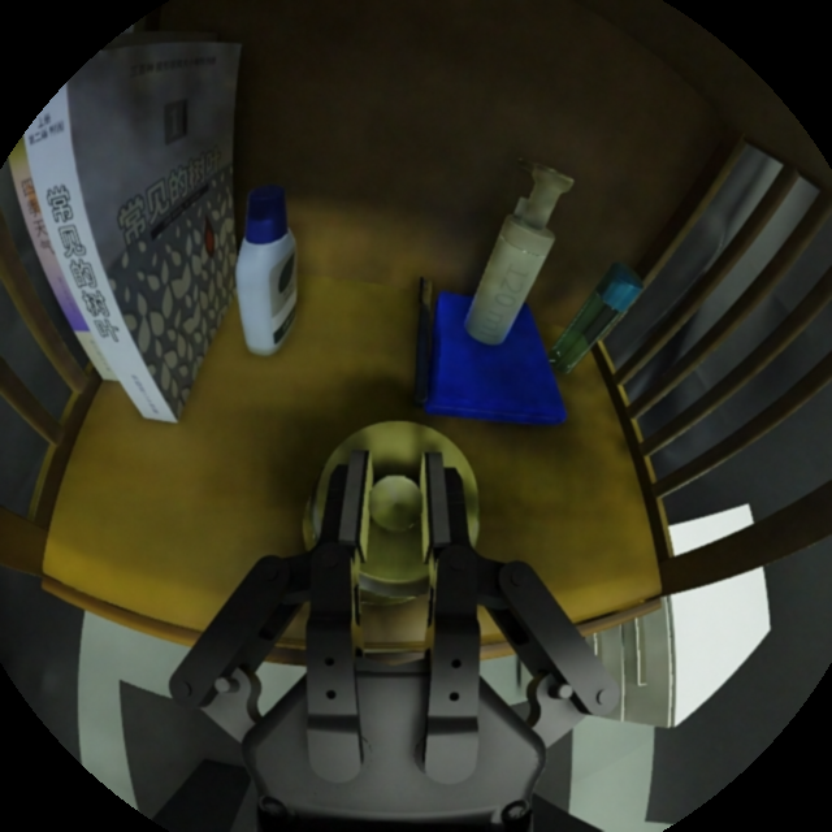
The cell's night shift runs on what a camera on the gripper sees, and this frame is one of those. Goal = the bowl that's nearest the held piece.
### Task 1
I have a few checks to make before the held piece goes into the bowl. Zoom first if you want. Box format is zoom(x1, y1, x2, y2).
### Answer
zoom(240, 300, 580, 640)
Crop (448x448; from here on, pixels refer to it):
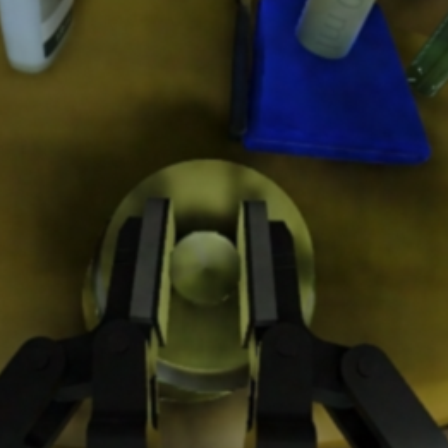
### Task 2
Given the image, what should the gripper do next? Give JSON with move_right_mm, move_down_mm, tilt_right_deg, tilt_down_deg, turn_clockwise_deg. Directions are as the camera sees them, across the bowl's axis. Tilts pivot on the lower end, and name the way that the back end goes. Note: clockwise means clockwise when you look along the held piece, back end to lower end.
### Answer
{"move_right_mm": 3.5, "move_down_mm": -1.4, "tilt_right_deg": 12, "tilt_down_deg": -20, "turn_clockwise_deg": 0}
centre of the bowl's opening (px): (206, 276)
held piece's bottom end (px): (207, 265)
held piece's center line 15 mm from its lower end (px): (205, 266)
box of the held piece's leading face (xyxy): [102, 160, 313, 368]
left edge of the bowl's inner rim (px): (97, 264)
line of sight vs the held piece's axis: 2.0°
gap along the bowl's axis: 1.82 cm
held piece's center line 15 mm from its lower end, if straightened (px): (216, 251)
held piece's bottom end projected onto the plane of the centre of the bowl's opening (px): (197, 279)
